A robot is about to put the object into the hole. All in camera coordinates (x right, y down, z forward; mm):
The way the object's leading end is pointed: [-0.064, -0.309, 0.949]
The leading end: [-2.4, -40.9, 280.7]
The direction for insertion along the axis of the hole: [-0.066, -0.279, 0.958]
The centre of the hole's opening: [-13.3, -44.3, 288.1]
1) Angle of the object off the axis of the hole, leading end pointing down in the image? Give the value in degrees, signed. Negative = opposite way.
-2

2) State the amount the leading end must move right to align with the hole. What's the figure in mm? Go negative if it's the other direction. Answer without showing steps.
-10.3

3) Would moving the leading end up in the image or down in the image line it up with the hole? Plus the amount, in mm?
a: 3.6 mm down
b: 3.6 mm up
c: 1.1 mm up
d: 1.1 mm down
c
